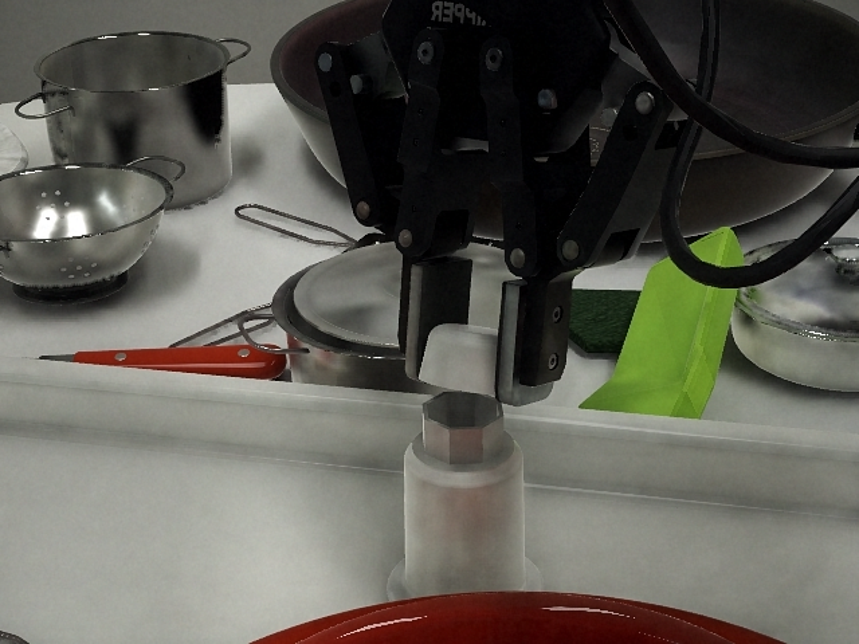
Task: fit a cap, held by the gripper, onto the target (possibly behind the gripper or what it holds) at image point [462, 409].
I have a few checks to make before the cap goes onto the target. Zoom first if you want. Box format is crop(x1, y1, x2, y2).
crop(400, 280, 560, 440)
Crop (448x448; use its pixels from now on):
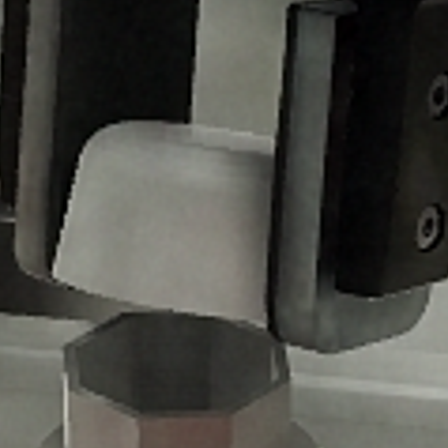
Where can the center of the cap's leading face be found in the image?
(197, 294)
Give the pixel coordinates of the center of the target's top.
(176, 362)
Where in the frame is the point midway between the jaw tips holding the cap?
(223, 302)
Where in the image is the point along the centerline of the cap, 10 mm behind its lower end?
(210, 204)
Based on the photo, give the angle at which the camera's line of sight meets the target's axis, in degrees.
61
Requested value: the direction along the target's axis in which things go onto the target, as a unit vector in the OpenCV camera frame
[0.02, 0.90, 0.44]
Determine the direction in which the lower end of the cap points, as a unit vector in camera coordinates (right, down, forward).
[-0.14, 0.98, 0.10]
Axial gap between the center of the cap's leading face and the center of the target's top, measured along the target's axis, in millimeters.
9.6 mm
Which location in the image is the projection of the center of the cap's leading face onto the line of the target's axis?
(174, 285)
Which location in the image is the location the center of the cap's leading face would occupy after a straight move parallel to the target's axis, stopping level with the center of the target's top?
(198, 371)
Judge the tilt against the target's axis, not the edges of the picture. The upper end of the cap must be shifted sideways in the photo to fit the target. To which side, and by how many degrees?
Left, 9°
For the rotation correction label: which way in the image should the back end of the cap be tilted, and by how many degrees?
Left, 9°
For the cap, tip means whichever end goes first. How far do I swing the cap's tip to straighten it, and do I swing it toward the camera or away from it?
20°, away from the camera
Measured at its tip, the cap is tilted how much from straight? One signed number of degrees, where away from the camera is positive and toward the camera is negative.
-20°
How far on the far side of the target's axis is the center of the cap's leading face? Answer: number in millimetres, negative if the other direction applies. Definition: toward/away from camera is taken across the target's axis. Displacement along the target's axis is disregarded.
-2.0
